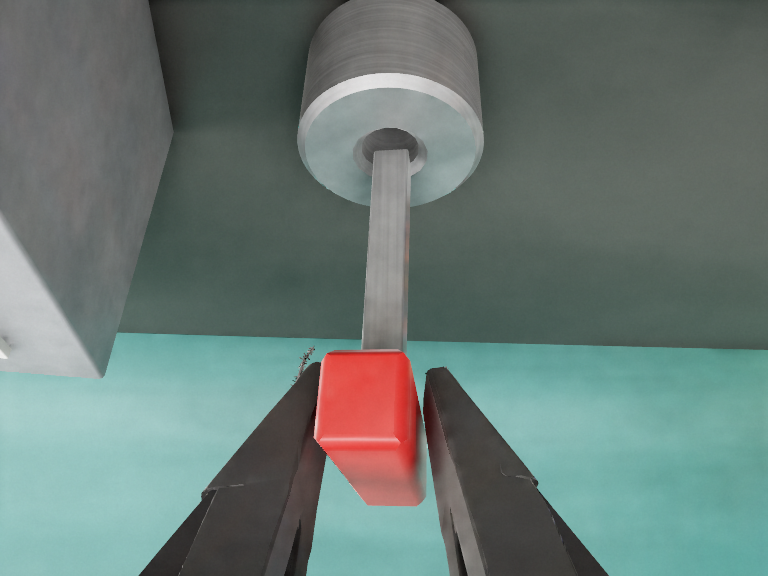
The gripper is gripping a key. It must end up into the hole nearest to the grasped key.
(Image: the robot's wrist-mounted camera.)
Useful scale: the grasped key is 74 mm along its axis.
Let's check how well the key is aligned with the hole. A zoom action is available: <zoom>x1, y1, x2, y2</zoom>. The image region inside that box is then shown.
<zoom>270, 90, 480, 300</zoom>
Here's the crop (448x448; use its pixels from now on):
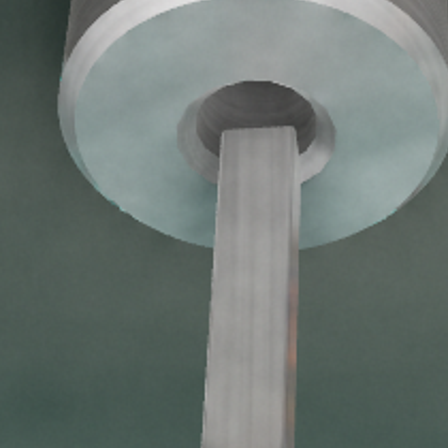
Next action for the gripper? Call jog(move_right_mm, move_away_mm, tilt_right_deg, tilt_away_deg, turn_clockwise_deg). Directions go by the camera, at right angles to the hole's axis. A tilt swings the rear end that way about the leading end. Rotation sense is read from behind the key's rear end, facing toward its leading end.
jog(-0.7, -0.3, 1, -1, 0)
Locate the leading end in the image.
[262, 149]
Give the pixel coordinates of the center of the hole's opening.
[256, 139]
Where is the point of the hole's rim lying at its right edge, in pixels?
[330, 140]
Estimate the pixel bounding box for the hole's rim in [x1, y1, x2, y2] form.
[182, 84, 330, 188]
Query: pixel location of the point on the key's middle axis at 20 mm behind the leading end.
[255, 297]
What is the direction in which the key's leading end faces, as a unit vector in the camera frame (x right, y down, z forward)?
[0.04, -0.87, 0.50]
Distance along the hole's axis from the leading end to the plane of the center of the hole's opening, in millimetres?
1.2 mm
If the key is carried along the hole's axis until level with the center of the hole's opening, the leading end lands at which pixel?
[262, 141]
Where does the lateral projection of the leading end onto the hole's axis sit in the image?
[255, 147]
